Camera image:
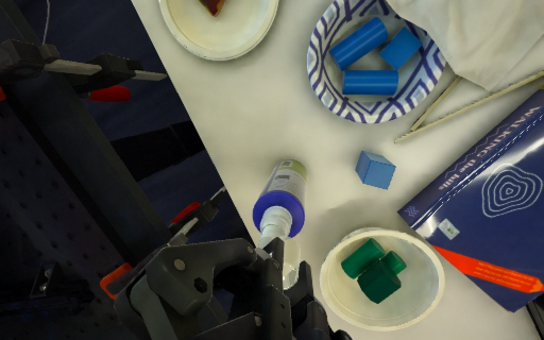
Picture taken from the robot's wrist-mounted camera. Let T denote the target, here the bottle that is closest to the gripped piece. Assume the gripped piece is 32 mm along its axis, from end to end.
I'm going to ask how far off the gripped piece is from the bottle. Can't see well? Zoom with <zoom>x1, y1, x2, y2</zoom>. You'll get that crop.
<zoom>240, 200, 350, 310</zoom>
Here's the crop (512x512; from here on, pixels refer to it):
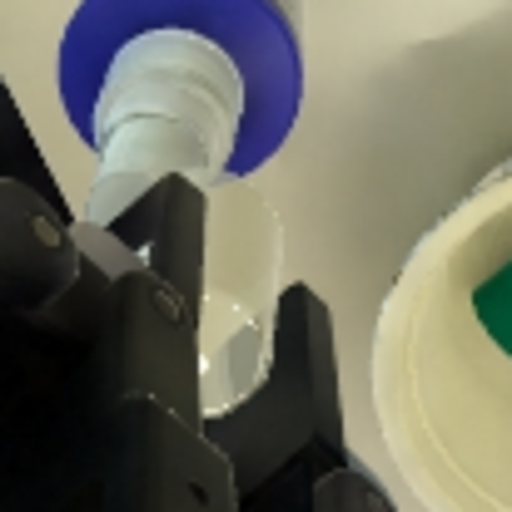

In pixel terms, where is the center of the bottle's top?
(135, 217)

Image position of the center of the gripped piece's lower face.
(206, 236)

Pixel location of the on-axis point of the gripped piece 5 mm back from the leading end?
(204, 252)

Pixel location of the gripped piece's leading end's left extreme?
(133, 218)

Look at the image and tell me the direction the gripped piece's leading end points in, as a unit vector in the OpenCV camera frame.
[0.11, -0.22, 0.97]

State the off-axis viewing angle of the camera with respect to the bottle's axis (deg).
33

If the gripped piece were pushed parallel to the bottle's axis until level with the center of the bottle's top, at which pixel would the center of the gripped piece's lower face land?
(208, 229)

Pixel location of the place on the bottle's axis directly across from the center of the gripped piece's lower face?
(134, 224)

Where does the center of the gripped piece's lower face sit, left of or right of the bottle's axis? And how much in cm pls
1.20 cm right

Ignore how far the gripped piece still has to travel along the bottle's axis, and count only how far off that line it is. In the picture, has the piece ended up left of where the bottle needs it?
No
